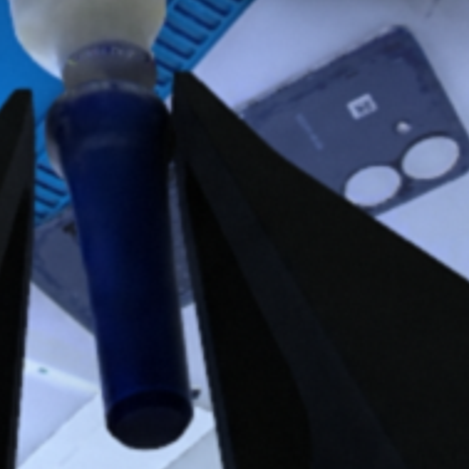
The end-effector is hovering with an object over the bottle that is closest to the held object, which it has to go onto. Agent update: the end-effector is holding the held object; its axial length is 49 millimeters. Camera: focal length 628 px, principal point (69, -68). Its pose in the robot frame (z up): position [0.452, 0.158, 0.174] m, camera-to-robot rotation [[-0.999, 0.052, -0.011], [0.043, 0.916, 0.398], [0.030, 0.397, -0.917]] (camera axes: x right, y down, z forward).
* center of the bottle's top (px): (109, 78)
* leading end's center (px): (107, 125)
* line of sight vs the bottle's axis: 36.8 degrees
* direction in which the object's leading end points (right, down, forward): [-0.05, -0.40, 0.91]
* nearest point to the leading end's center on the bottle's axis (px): (113, 103)
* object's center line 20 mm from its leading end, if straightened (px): (118, 215)
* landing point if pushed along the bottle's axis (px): (104, 99)
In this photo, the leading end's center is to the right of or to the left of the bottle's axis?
left
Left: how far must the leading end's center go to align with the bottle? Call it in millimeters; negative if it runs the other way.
-2
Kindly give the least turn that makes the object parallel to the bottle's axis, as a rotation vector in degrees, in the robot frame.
[0, 1, 0]
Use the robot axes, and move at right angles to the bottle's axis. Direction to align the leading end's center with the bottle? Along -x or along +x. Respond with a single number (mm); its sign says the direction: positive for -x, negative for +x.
+1
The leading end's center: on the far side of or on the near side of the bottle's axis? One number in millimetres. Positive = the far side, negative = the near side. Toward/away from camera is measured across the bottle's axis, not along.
+5
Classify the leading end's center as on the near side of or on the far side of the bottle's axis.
far side
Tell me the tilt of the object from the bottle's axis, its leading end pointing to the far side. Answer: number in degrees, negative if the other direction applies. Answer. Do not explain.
-0.4
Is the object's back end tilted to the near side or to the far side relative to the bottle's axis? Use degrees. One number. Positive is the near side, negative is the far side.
-0.4
